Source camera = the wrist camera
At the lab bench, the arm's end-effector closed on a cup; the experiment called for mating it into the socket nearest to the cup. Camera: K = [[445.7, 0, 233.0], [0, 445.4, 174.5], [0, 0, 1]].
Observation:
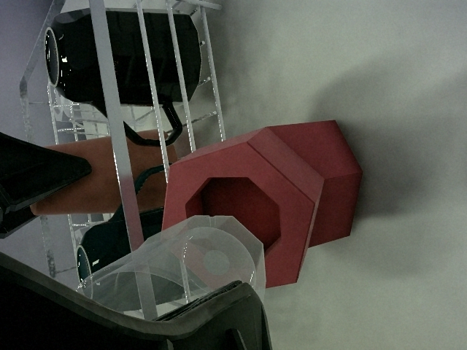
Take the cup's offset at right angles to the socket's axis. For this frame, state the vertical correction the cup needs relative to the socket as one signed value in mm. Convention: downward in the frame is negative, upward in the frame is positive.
+5.2 mm
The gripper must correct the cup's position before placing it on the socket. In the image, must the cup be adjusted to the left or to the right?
To the left
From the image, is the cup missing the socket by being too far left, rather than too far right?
No
